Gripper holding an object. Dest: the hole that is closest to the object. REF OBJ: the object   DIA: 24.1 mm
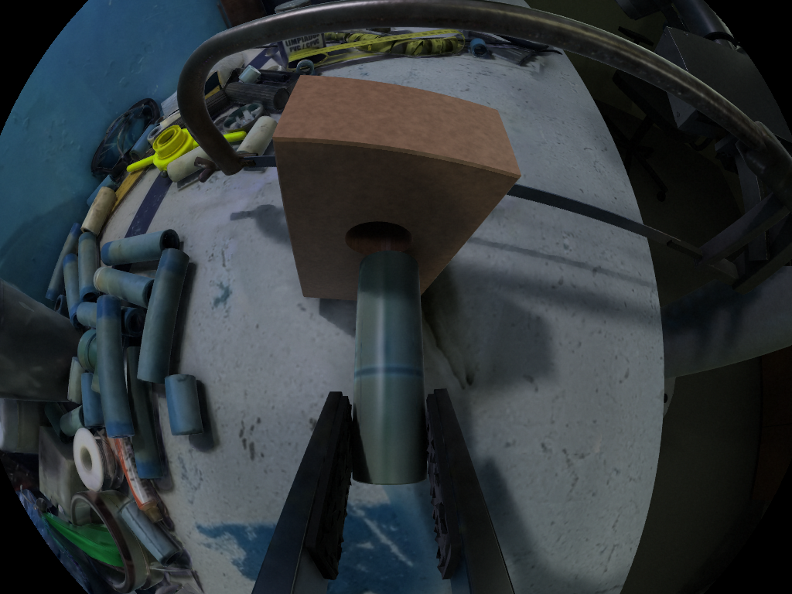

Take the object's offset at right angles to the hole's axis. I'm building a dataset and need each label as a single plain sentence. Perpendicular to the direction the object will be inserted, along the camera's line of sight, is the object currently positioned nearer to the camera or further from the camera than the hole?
It is positioned further from the camera.
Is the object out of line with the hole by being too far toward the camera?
No
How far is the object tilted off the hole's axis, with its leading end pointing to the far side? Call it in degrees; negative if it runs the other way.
+8.0
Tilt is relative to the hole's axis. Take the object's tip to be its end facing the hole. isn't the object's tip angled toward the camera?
no
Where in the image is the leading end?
(389, 267)
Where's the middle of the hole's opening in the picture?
(378, 240)
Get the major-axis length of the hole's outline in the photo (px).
68
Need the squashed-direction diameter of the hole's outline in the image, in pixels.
35
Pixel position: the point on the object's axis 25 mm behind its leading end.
(389, 324)
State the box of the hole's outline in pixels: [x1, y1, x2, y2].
[345, 221, 412, 256]
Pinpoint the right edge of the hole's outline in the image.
(412, 241)
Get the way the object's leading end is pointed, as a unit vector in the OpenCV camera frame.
[-0.01, -0.89, 0.46]
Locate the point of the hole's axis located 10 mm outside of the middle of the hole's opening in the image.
(378, 264)
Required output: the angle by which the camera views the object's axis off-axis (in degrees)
56.7
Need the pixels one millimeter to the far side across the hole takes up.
1.4
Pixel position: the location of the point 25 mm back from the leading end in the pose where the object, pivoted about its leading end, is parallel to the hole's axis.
(388, 327)
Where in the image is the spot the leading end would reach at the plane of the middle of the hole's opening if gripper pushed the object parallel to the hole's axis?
(389, 257)
